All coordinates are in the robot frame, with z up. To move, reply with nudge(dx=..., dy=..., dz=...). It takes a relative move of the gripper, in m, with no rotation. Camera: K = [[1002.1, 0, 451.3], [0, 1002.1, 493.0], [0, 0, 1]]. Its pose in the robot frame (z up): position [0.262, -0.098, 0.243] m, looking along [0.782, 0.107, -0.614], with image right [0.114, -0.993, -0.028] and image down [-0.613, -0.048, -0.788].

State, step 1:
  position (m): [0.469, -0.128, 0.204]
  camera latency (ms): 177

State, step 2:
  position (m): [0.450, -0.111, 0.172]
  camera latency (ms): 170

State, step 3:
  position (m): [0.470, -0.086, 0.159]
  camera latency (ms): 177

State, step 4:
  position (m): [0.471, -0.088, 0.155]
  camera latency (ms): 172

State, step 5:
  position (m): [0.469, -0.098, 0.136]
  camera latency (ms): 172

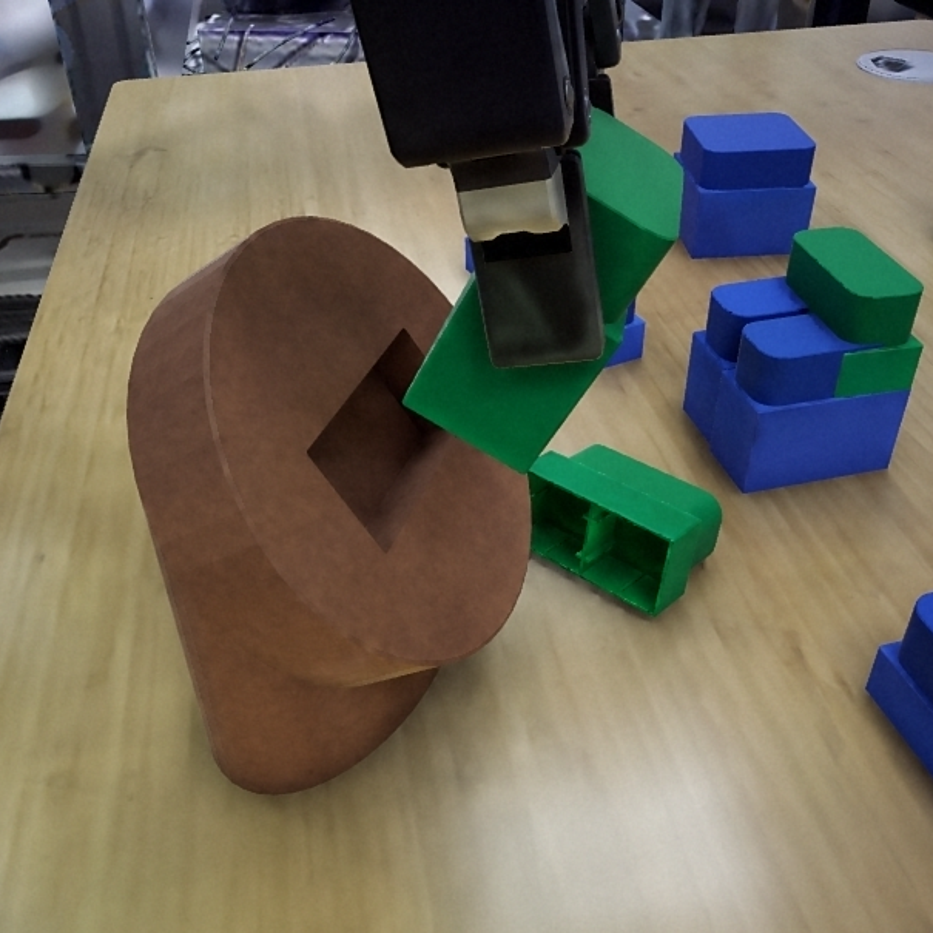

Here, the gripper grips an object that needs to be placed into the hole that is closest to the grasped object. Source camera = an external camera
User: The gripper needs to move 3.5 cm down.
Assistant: nudge(dx=0.000, dy=0.000, dz=-0.035)

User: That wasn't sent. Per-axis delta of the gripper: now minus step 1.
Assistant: [0.000, 0.030, -0.068]
